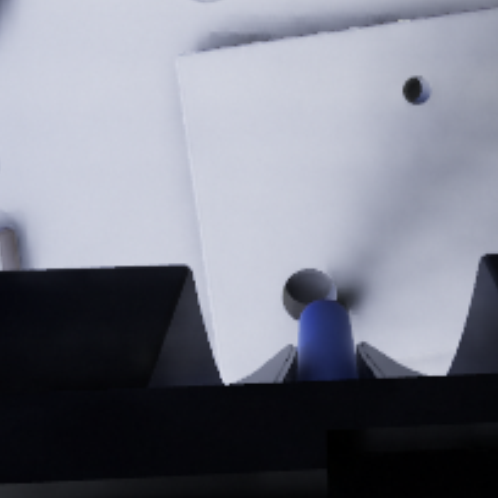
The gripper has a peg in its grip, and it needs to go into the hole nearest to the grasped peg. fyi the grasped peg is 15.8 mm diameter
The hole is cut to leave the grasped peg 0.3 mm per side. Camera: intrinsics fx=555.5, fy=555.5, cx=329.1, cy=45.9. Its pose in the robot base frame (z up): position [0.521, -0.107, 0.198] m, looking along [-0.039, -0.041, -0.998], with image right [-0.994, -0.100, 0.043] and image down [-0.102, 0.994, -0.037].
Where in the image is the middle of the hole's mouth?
[309, 295]
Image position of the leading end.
[324, 324]
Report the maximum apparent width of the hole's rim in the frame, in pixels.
55 px
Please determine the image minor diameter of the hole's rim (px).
52 px
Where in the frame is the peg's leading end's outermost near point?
[323, 298]
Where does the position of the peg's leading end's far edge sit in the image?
[325, 351]
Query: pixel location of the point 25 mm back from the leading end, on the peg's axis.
[326, 369]
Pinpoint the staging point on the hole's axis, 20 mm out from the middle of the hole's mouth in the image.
[309, 325]
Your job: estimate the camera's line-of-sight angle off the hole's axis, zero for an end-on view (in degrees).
22 degrees
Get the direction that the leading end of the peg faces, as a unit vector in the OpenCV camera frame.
[-0.03, 0.04, 1.00]
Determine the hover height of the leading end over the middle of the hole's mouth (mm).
7.1 mm
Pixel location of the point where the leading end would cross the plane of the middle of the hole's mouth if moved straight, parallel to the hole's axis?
[323, 314]
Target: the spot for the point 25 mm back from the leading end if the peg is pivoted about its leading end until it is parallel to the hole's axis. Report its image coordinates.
[328, 369]
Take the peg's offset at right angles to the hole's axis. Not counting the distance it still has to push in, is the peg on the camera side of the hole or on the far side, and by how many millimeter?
On the far side, 6.0 mm.
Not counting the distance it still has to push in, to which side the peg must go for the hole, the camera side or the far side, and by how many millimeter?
To the camera side, 6.0 mm.
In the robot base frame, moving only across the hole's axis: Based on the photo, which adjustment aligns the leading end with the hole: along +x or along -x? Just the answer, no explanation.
+x
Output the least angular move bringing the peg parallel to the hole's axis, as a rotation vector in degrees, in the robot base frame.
[0, -1, 0]
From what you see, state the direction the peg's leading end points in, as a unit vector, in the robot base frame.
[-0.01, 0.01, -1.00]
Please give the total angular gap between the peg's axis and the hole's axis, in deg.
1 degree
